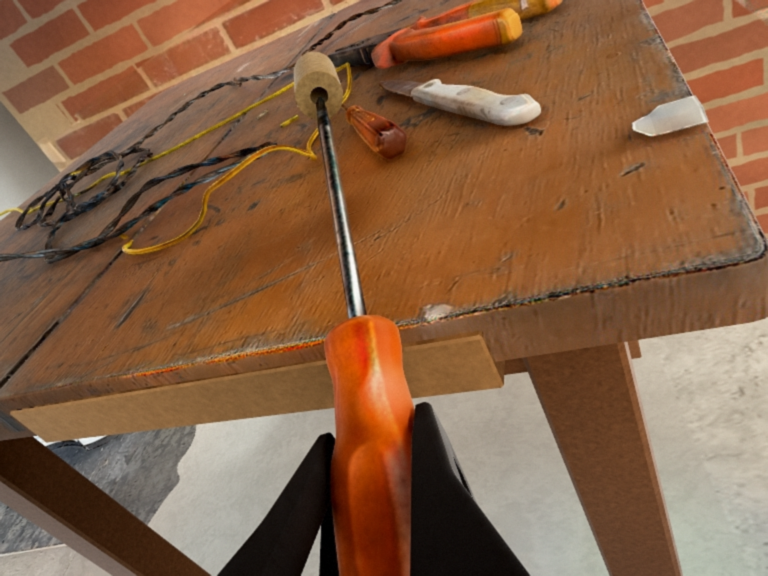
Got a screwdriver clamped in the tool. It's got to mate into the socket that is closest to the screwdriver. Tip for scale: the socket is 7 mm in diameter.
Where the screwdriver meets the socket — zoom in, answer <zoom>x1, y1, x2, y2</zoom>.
<zoom>270, 40, 370, 140</zoom>
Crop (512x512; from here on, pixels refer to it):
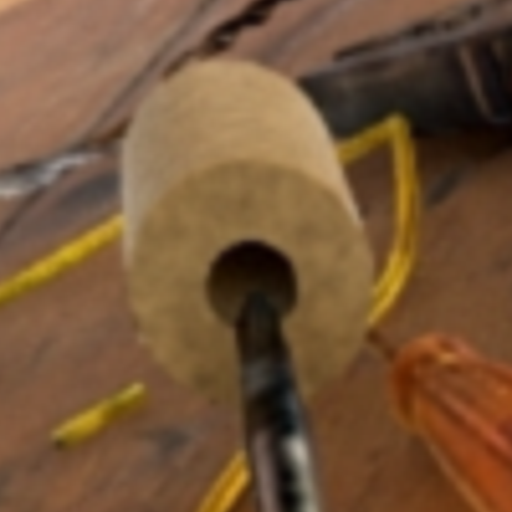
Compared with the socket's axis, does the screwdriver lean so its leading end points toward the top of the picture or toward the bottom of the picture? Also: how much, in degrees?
Up, 22 degrees
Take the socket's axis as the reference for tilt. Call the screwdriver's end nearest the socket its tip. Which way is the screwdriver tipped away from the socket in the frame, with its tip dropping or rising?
rising
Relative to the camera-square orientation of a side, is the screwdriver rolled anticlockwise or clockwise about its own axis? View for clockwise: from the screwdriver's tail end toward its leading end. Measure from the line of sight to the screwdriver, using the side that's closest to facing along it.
Anticlockwise
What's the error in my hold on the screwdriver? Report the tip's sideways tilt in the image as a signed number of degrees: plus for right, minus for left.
-2°
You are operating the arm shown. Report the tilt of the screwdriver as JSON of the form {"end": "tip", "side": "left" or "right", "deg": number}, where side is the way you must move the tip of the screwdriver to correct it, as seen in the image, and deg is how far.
{"end": "tip", "side": "right", "deg": 2}
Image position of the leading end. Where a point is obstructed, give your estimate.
(255, 295)
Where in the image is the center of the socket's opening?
(252, 287)
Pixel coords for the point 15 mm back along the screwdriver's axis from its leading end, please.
(277, 422)
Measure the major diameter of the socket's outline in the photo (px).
95 px
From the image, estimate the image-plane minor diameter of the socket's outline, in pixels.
91 px
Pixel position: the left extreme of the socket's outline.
(206, 289)
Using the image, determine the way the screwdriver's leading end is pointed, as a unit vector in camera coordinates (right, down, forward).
[-0.17, -0.81, 0.56]
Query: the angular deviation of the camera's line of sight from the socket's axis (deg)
14 degrees
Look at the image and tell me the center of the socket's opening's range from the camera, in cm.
22.9 cm
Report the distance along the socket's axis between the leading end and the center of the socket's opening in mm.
Can't tell exactly when looking along the axis: roughly 0 to 15 mm. A look from the side would help.
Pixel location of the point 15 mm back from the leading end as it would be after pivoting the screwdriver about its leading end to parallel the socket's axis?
(266, 347)
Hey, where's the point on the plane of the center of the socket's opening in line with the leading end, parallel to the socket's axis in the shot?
(254, 290)
